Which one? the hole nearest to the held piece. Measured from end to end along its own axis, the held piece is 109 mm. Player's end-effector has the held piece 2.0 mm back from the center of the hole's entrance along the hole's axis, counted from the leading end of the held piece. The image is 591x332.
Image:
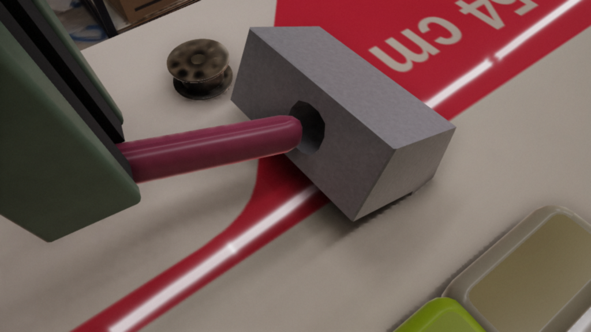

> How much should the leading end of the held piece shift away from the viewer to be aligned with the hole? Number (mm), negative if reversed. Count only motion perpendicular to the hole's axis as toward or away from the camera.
0.3
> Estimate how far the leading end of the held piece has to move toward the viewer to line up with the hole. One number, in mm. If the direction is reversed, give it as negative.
-0.3
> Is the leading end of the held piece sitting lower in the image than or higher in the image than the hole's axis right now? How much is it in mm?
0.4 mm lower
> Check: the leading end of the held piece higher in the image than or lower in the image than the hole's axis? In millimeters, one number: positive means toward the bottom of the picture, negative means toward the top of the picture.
0.4
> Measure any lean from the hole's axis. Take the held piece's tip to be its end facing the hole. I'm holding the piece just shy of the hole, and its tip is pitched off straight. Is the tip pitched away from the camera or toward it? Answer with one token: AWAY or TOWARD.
TOWARD
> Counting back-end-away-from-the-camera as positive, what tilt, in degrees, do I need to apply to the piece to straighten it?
-19 degrees
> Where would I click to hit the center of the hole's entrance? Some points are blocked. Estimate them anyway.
(304, 128)
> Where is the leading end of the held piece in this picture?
(301, 130)
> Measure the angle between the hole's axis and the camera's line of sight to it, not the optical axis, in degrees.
46
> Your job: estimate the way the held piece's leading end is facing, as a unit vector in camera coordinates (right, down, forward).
[0.90, -0.21, 0.39]
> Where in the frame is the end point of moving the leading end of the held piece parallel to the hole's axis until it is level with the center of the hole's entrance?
(305, 129)
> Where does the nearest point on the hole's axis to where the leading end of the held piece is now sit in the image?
(300, 129)
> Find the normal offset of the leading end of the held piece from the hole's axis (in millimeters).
0.5
